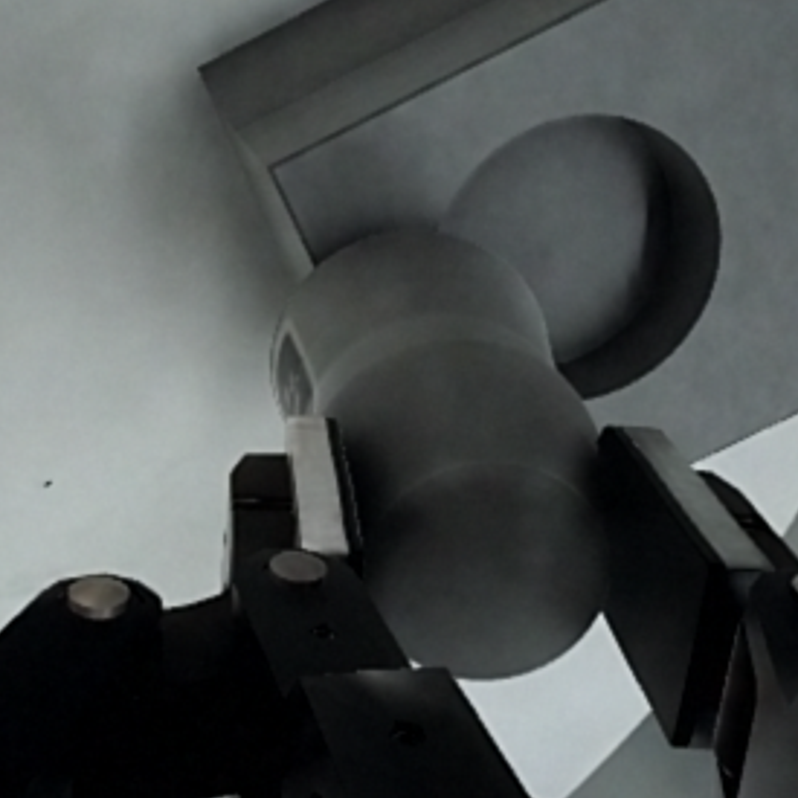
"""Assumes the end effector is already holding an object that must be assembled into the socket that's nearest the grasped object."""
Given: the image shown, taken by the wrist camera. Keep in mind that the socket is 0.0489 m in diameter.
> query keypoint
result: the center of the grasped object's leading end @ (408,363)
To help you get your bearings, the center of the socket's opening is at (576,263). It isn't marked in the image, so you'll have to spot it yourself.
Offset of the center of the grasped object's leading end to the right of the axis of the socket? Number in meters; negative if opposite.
-0.0286
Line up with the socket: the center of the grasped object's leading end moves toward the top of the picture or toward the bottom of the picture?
up
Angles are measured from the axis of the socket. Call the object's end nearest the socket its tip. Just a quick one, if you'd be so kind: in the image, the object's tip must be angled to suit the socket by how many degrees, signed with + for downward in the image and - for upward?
+2.1°
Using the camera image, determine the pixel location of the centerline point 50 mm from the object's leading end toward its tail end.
(460,504)
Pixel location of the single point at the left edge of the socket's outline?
(430,267)
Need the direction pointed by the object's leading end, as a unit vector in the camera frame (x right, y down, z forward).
[0.05, -0.35, 0.93]
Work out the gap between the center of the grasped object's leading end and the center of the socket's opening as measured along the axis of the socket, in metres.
0.0047 m
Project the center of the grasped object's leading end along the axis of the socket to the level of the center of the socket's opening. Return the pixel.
(400,354)
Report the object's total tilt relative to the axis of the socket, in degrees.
7.8 degrees
